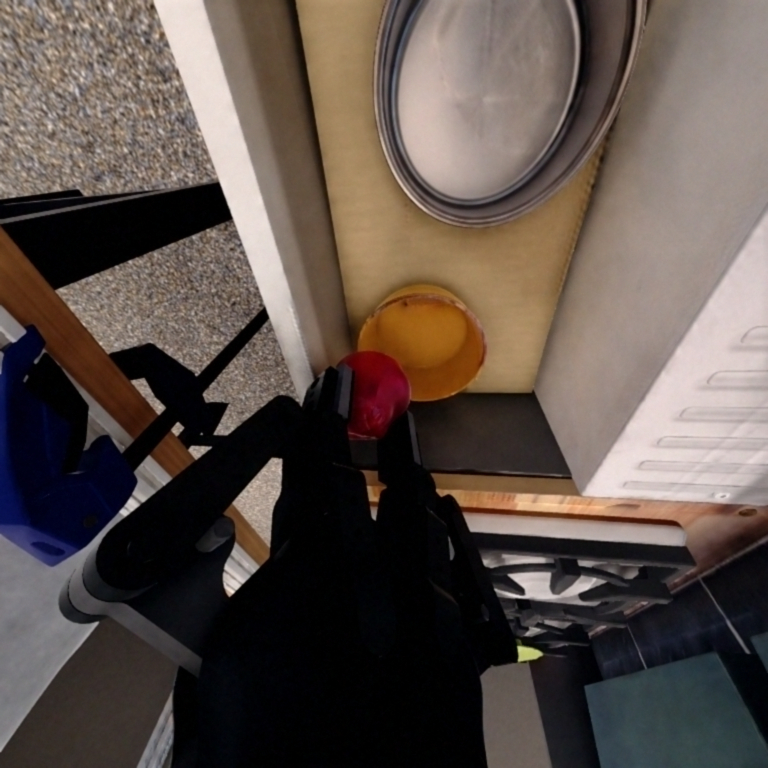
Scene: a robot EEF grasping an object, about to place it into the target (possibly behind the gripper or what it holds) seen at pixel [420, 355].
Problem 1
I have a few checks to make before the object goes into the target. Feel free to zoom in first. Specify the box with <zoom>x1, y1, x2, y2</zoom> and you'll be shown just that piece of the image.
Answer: <zoom>270, 170, 620, 520</zoom>
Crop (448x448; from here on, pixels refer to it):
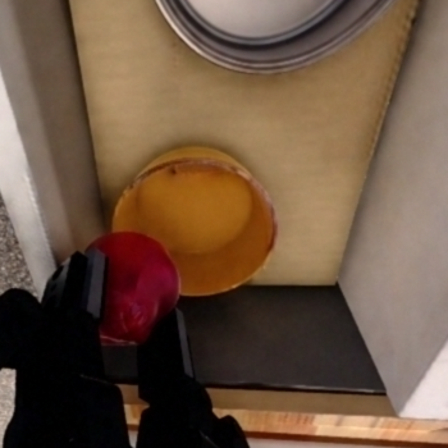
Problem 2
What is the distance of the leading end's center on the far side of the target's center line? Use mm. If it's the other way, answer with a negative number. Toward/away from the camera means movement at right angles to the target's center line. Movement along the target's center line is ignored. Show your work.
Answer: Leading end at (128, 270), target at (192, 237)
Gap along the axis ≈ 27.0 mm
Pushed straight in, it lands at (135, 237)
Its miss has a component of 6.8 px to the far side
Scale that way ≈ 1.62 px/mm
Offset = 6.8 / 1.62 = 4.2 mm
Answer: +4.2
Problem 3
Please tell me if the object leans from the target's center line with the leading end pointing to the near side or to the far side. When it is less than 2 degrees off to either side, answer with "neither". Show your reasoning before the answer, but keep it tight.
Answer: Leading end at (128, 270)
30 mm back along its center line: (117, 313)
If it were straight, that would be at (117, 318)
The difference has a component of 4.7 px to the near side
At about 1.73 px/mm, that's 4.7 / 1.73 = 2.7 mm
Its tail end leans asin(2.7 / 30) = 5° that way, so its leading end points to the far side
Answer: far side
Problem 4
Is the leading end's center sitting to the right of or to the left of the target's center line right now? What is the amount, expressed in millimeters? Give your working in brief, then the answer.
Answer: Leading end at (128, 270), target at (192, 237)
Gap along the axis ≈ 27.0 mm
Pushed straight in, it lands at (135, 237)
Its miss has a component of 56.4 px left
Scale that way ≈ 1.96 px/mm
Offset = 56.4 / 1.96 = 28.8 mm
Answer: 28.8 mm left
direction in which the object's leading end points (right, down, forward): [0.11, -0.57, 0.82]
